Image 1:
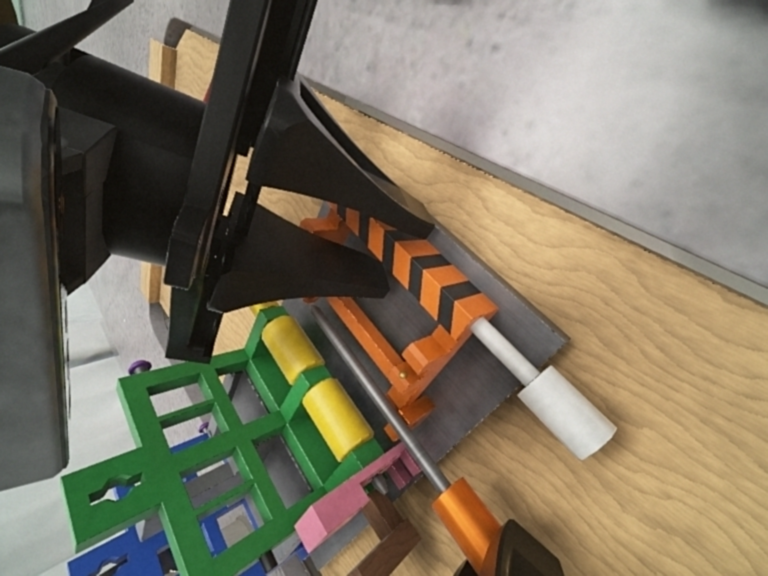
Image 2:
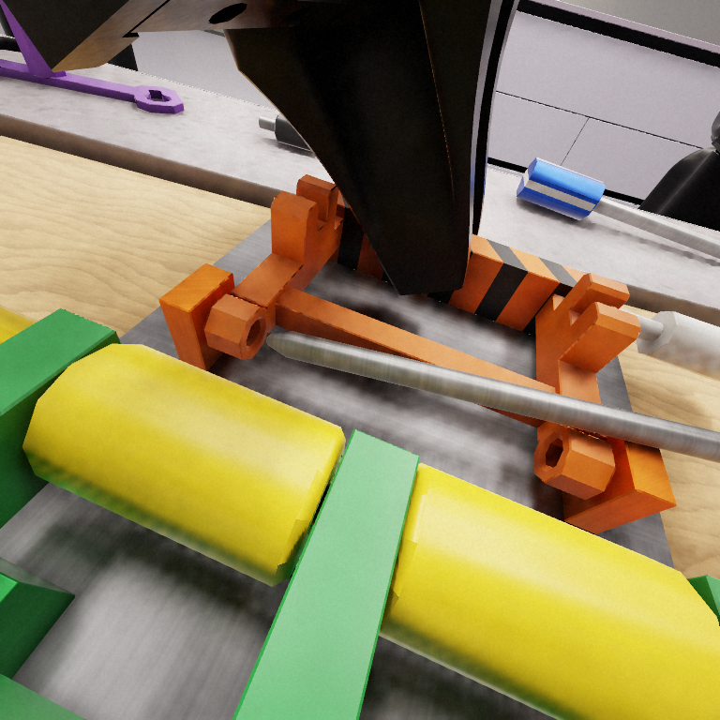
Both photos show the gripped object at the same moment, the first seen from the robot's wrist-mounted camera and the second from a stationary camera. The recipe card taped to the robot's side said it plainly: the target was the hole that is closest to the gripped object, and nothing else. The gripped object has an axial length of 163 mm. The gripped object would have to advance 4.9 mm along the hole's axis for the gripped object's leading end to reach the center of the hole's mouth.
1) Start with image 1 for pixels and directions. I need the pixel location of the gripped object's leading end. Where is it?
(311, 305)
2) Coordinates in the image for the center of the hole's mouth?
(313, 295)
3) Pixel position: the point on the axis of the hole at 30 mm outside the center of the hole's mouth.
(342, 333)
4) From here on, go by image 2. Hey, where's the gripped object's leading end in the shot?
(268, 339)
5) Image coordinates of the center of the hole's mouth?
(256, 334)
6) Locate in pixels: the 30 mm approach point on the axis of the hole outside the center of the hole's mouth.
(372, 380)
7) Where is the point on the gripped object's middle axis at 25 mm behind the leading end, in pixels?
(376, 365)
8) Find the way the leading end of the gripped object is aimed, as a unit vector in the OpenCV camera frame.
[-0.97, -0.23, 0.10]
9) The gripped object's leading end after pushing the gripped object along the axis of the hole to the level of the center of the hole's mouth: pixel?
(248, 331)
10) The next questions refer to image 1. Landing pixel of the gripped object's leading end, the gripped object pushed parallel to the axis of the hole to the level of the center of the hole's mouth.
(307, 299)
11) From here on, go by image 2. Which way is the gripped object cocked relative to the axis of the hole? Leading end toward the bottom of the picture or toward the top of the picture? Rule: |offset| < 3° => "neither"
Down
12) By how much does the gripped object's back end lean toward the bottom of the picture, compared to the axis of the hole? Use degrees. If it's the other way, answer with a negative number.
-7.8
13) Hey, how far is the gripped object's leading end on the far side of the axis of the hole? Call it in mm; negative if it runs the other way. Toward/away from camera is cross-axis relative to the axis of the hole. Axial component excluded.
-4.4
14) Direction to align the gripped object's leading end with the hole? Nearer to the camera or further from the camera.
Further
